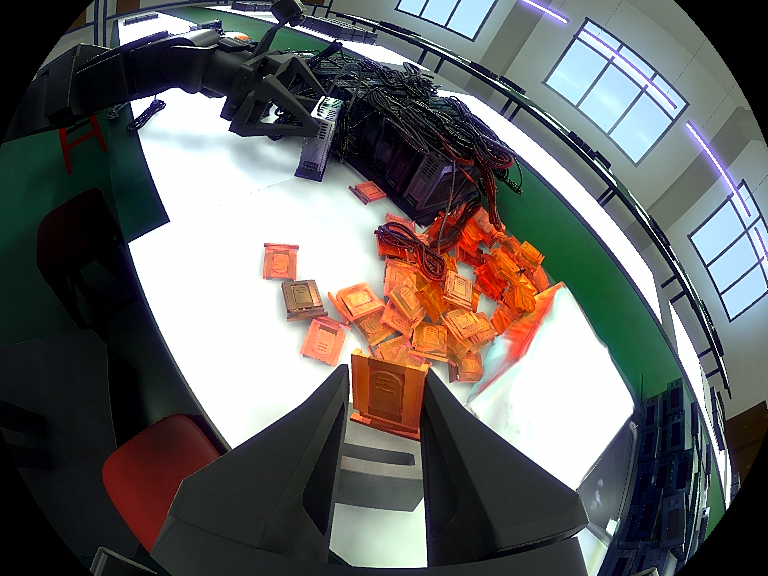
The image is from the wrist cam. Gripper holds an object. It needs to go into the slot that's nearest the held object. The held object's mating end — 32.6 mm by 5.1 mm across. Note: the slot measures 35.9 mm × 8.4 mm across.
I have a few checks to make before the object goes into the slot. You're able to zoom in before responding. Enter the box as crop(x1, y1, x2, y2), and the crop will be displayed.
crop(290, 330, 470, 510)
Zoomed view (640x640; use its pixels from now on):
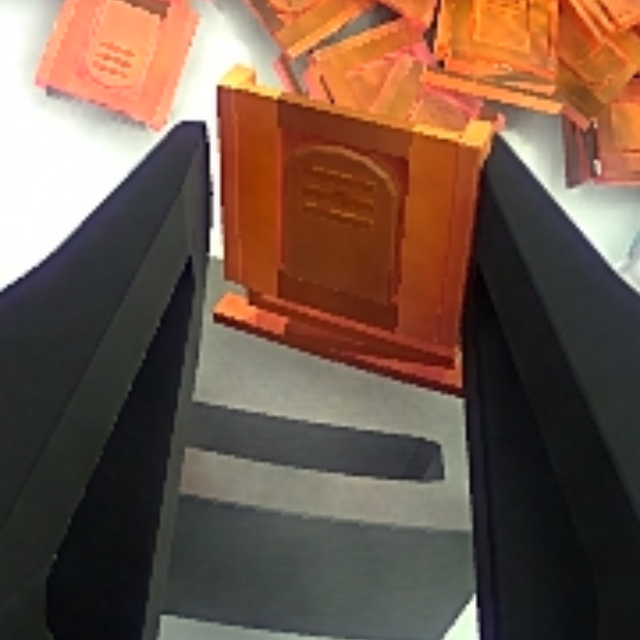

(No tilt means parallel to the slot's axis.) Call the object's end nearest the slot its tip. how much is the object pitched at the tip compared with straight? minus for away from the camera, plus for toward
-4°

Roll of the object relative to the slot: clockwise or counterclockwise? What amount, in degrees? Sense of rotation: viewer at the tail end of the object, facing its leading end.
Clockwise, 23 degrees

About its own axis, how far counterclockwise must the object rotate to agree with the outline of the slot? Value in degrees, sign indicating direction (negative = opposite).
23

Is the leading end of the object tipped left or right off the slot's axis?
Right

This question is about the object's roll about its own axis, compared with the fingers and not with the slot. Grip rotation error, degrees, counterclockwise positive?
-22°

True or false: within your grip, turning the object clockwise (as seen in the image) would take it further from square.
True

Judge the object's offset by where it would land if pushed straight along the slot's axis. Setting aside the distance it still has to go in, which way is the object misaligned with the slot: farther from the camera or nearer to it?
Farther

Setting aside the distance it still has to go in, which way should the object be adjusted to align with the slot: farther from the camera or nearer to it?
Nearer

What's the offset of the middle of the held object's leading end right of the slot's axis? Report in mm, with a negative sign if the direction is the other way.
-0.7

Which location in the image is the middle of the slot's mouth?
(309, 445)

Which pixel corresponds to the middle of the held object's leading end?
(341, 351)

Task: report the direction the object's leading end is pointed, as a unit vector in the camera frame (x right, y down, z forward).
[-0.02, 0.95, 0.30]

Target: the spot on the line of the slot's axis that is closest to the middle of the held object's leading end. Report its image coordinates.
(341, 364)

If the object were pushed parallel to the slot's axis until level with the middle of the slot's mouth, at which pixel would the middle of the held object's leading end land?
(309, 432)
